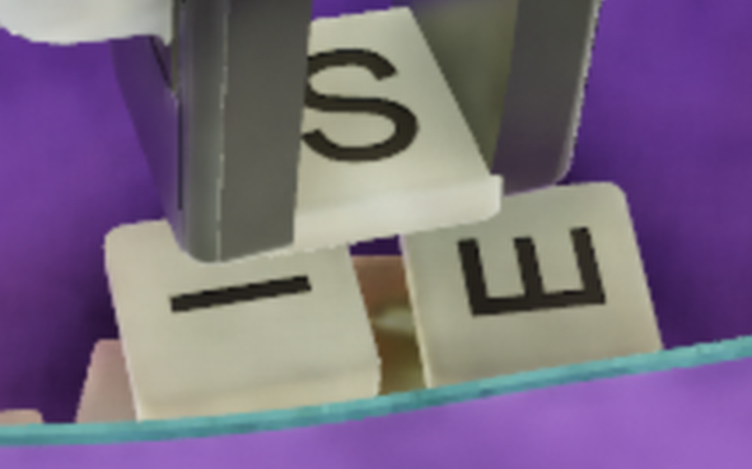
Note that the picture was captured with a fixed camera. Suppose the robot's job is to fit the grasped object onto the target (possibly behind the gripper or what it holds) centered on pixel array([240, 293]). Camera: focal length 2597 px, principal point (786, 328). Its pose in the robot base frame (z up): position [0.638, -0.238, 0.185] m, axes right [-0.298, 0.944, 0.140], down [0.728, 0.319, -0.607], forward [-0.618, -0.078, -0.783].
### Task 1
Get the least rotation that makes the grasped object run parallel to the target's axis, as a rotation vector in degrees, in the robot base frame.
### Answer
[0, 0, 0]

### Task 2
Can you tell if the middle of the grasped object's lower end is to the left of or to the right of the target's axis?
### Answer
Right

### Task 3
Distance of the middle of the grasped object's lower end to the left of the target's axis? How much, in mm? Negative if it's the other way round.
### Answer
-8.4

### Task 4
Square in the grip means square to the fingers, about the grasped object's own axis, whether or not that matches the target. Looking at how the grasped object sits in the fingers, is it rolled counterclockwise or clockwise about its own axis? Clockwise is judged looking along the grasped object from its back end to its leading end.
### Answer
Clockwise

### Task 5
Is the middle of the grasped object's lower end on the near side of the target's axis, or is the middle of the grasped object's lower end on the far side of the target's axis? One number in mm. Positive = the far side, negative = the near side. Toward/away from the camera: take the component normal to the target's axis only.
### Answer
0.8

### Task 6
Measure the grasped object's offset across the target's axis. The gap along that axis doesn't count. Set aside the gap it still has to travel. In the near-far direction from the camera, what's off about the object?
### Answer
It's too far from the camera.

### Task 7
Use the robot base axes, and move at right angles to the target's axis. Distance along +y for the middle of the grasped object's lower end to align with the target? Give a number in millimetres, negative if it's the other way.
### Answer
-7.3

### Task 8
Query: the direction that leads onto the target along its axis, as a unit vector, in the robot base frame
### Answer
[0.00, 0.00, -1.00]

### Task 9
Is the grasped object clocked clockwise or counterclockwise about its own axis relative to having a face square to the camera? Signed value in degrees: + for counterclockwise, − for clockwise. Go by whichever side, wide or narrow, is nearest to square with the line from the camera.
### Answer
14

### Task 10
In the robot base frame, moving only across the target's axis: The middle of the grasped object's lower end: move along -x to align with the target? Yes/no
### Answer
No

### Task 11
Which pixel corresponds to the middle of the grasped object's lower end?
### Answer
(349, 147)

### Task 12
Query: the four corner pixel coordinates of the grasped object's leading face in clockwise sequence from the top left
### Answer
(197, 75), (440, 39), (504, 220), (250, 263)

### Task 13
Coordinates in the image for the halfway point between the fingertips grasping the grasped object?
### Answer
(345, 124)

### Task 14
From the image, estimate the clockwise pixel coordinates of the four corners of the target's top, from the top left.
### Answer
(99, 221), (334, 186), (385, 368), (139, 409)

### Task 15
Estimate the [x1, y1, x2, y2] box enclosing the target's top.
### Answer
[99, 186, 385, 409]

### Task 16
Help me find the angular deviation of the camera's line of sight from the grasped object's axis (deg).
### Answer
42

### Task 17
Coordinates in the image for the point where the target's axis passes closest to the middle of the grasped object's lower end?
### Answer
(235, 155)

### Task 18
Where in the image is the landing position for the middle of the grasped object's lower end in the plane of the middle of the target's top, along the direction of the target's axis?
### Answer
(347, 284)
